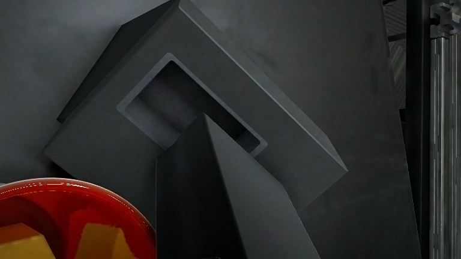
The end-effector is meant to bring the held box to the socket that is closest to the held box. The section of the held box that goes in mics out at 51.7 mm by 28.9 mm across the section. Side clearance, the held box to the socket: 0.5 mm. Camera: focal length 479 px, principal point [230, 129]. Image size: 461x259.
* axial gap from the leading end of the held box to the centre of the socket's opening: 2 mm
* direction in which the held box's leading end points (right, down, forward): [-0.14, -0.35, 0.93]
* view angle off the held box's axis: 27°
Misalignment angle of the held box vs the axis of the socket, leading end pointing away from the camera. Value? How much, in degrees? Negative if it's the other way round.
+1
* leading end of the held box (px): [221, 171]
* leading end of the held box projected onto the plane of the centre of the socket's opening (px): [220, 169]
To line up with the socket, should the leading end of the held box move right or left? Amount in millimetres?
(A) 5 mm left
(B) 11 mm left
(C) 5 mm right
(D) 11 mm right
B
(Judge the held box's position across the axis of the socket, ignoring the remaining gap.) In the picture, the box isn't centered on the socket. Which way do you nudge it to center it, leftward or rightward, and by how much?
Leftward, 11 mm
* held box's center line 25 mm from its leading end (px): [228, 199]
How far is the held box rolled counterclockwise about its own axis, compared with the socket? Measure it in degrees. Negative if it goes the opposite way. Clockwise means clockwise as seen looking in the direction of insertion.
-1
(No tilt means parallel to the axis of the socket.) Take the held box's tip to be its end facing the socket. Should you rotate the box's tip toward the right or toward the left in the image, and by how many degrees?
Toward the right, 5°
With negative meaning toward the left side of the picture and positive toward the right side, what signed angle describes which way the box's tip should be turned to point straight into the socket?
+5°
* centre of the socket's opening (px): [193, 126]
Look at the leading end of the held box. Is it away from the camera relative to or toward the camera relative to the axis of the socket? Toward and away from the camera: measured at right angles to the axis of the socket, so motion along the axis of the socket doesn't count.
away
